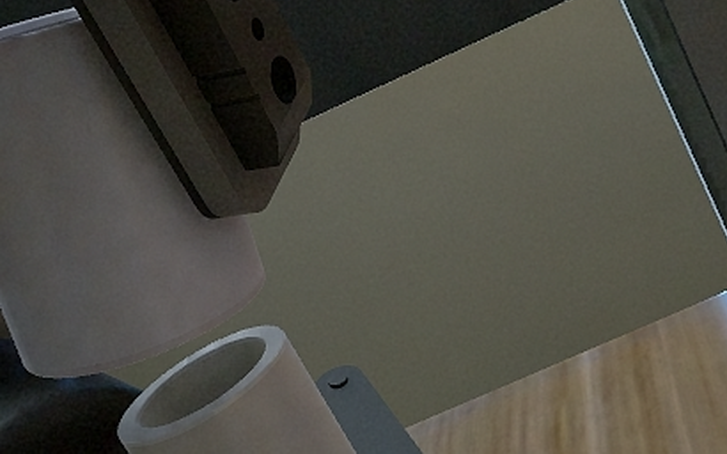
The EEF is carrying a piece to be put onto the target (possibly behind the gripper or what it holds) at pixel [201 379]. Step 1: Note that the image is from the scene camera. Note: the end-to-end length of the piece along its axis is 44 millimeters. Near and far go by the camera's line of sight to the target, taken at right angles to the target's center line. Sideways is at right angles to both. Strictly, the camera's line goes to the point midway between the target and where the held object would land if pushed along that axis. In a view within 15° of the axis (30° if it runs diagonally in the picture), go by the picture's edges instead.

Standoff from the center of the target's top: 12.9 mm
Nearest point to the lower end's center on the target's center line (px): (157, 307)
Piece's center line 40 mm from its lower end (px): (51, 49)
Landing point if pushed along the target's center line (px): (194, 390)
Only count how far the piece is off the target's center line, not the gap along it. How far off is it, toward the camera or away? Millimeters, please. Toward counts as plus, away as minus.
+2.4 mm
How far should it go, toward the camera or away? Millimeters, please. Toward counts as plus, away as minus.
-2.4 mm
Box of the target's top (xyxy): [116, 324, 284, 440]
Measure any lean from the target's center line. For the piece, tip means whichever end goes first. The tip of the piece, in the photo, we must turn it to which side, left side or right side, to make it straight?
right
